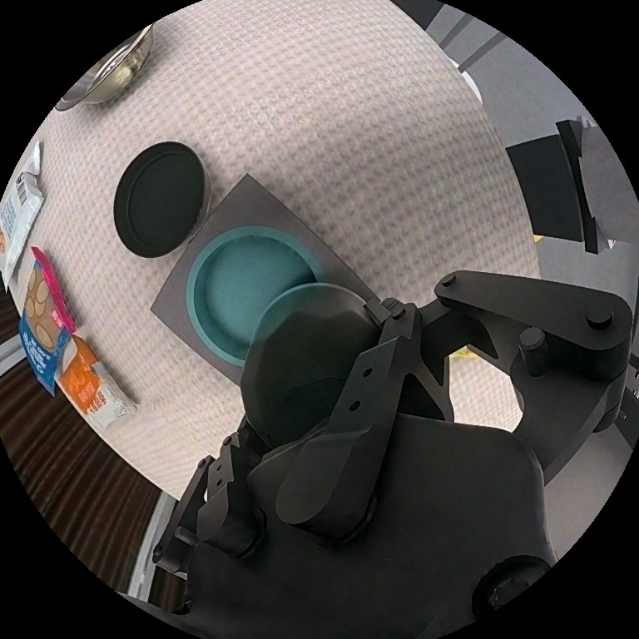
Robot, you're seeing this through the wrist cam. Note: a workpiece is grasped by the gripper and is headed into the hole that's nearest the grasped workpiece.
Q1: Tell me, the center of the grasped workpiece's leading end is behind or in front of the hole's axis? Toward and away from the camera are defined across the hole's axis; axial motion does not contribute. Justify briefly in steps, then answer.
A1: Leading end at (318, 346), hole at (253, 303)
Gap along the axis ≈ 3.8 mm
Pushed straight in, it lands at (318, 343)
Its miss has a component of 23.5 px away from the viewer
Scale that way ≈ 1.58 px/mm
Offset = 23.5 / 1.58 = 14.9 mm
Answer: Behind
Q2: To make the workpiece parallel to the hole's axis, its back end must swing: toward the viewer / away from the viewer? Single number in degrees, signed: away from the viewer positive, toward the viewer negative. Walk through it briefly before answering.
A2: If it were straight, the workpiece would be seen about 27° from end-on
It's seen about 28° from end-on
Its back end leans 28 - 27 = 1° away from the viewer, so its leading end points toward the viewer
Answer: -1
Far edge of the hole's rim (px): (244, 360)
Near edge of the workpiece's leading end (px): (337, 284)
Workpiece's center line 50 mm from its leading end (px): (325, 402)
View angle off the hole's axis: 21°
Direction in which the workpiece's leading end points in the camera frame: [-0.06, -0.36, 0.93]
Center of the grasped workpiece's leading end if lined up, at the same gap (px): (252, 305)
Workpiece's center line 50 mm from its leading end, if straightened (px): (323, 401)
